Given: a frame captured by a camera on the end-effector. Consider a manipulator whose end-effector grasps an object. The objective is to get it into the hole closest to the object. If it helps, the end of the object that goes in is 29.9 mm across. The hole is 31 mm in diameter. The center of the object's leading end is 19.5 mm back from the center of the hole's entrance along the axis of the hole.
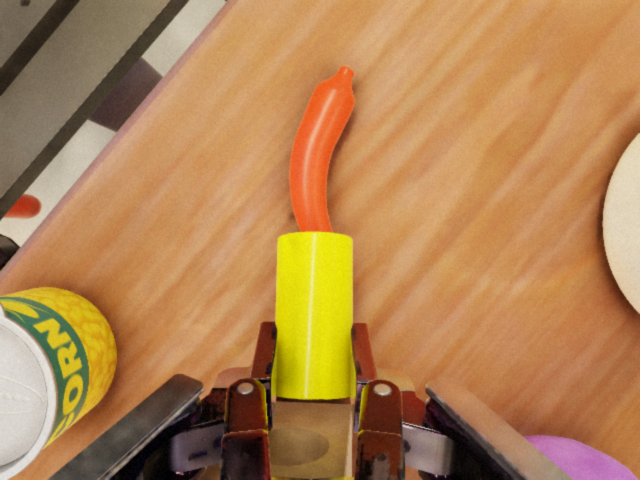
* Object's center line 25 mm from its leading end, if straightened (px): (313, 328)
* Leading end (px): (313, 394)
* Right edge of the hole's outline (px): (329, 444)
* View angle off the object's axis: 83°
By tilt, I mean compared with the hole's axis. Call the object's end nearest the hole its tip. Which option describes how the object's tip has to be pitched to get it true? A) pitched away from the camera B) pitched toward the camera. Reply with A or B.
A
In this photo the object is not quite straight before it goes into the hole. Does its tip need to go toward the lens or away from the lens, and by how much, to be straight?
Away from the lens, 13°
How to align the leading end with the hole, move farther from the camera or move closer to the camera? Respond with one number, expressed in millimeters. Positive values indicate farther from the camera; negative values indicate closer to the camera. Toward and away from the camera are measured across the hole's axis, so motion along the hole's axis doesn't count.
1
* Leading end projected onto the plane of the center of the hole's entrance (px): (312, 445)
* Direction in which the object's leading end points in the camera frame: [-0.01, 0.98, -0.19]
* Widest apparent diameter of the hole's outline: 82 px
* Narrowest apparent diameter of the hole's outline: 38 px
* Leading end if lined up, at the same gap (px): (288, 394)
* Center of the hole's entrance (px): (288, 445)
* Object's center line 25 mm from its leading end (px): (313, 326)
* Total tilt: 13°
